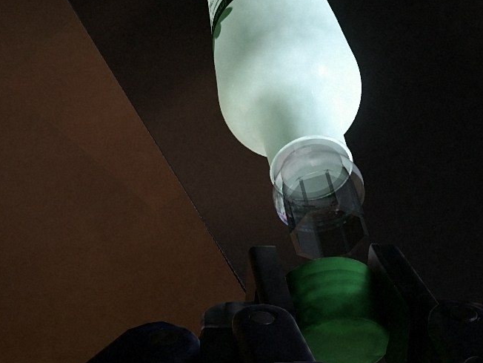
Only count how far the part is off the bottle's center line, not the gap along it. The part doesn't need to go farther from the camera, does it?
No, it doesn't.

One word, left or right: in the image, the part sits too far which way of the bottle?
left

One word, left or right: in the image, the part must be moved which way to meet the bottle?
right

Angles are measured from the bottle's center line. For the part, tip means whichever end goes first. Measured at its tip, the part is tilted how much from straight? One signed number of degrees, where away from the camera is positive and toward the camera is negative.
-3°

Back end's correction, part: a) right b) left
a

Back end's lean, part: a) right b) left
b
